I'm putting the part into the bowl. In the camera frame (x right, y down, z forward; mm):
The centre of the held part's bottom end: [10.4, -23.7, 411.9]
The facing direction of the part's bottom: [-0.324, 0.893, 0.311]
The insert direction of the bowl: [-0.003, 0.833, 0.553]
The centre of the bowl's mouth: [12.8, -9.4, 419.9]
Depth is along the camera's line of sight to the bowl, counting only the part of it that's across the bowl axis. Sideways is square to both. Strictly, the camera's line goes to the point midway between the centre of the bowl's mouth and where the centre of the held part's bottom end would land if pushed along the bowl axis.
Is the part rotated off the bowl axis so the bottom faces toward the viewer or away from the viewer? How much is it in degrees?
toward, 15°

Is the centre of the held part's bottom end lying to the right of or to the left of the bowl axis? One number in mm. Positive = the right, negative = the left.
-2.4

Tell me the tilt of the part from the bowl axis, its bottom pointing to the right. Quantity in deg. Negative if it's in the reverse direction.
-18

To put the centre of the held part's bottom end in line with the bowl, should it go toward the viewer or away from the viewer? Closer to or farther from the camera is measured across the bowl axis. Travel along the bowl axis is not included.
toward
